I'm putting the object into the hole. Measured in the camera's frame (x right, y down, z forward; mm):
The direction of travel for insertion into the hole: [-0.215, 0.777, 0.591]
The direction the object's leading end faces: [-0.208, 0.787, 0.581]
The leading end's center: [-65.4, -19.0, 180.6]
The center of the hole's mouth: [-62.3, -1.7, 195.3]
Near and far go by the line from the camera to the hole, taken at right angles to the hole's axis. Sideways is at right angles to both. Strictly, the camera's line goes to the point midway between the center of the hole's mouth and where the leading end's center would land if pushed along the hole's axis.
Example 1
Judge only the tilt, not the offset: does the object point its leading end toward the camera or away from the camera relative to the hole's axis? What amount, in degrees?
1° toward

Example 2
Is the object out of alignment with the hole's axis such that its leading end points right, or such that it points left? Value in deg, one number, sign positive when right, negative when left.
0

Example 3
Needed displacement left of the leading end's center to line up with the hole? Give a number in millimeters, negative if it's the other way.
-8
